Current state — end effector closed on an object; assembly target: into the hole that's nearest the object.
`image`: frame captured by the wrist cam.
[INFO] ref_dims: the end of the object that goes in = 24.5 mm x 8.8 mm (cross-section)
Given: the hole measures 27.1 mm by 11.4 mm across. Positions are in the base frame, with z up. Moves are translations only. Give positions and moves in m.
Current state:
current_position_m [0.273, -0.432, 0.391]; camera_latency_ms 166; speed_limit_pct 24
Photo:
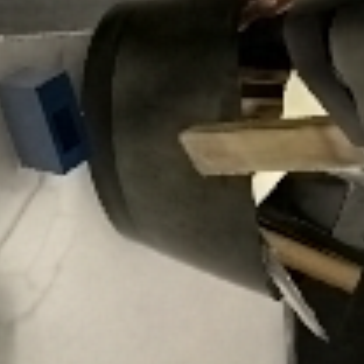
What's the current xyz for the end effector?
[0.273, -0.432, 0.391]
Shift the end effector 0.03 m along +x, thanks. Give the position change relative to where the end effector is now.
[0.030, 0.000, 0.000]
